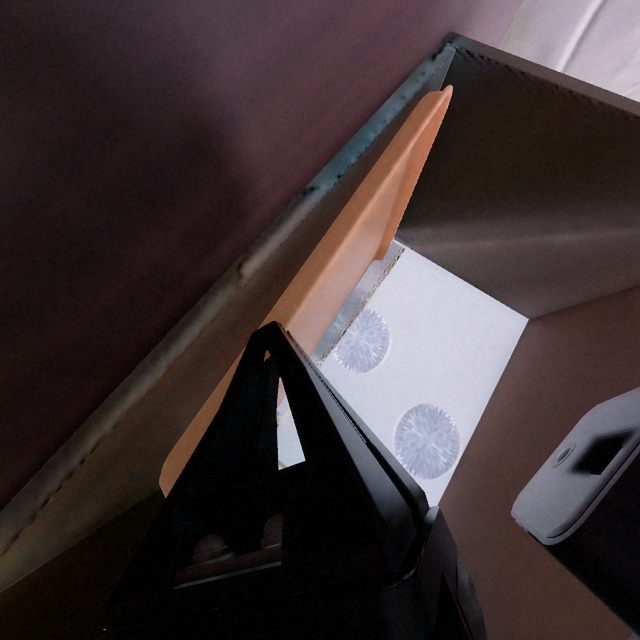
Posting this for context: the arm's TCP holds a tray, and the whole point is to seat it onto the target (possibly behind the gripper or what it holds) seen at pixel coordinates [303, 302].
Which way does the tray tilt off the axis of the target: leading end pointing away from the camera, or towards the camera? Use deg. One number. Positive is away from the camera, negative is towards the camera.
1
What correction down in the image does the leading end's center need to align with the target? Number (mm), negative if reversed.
11.7
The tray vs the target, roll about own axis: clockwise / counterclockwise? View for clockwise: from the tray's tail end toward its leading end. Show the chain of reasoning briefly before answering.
Across its leading end, its midline runs from (238, 435) to (393, 200)
Matched to the target, that would run from (236, 437) to (392, 203)
So it's rolled about 2° counterclockwise
So: counterclockwise
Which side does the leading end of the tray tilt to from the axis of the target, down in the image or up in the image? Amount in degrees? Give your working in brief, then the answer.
Leading end at (325, 303)
10 mm back along its center line: (334, 308)
If it were straight, that would be at (334, 308)
The difference has a component of 0.8 px up in the image
At about 1.04 px/mm, that's 0.8 / 1.04 = 0.8 mm
Its tail end leans asin(0.8 / 10) = 5° that way, so its leading end points down in the image
So: down, 5°
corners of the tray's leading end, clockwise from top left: (433, 79), (376, 251), (271, 417), (137, 494)
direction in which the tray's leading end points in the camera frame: [-0.84, -0.50, 0.19]
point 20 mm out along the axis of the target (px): (321, 315)
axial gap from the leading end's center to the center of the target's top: 14.8 mm
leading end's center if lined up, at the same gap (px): (316, 311)
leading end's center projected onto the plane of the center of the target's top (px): (313, 294)
